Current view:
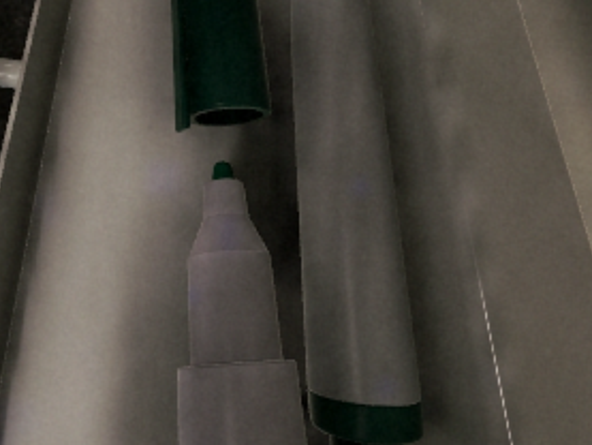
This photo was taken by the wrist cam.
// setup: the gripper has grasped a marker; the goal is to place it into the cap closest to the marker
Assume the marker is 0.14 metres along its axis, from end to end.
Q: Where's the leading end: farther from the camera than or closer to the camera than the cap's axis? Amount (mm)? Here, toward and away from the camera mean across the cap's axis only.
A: Closer, 4.1 mm

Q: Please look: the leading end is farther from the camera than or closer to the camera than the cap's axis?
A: Closer

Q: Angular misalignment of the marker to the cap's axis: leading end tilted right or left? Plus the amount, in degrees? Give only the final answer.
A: 0 deg

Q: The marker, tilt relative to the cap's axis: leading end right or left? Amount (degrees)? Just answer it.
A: 0 deg

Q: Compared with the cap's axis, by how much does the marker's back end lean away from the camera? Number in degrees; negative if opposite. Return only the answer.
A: -11

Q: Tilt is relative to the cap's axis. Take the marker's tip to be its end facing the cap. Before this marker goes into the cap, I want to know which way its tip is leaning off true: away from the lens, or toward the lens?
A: Away from the lens
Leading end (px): (221, 162)
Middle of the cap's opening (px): (228, 117)
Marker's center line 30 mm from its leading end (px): (236, 363)
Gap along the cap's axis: 9.2 mm
